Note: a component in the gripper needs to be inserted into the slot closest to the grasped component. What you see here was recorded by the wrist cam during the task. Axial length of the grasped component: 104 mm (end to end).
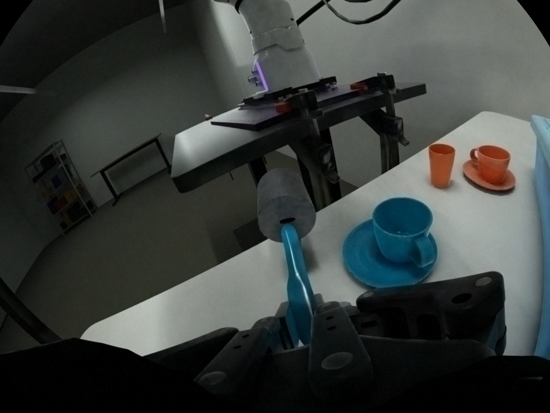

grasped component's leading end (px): [286, 224]
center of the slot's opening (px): [287, 220]
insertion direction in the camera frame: [-0.07, -0.51, 0.85]
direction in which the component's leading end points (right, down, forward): [-0.13, -0.67, 0.73]
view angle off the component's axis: 48°
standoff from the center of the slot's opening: 3 mm
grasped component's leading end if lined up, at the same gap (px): [287, 222]

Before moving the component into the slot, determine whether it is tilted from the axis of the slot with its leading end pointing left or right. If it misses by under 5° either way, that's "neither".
neither

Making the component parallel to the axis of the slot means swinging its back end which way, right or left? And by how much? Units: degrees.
1° left

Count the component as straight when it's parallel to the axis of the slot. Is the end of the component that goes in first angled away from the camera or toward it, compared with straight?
toward

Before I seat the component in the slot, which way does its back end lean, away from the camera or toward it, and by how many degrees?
Away from the camera, by 12 degrees.

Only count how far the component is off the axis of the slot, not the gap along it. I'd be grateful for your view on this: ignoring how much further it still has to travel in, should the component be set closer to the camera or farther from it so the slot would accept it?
closer

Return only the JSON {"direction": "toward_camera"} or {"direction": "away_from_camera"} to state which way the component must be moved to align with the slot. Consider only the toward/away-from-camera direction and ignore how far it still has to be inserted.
{"direction": "toward_camera"}
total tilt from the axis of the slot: 12°
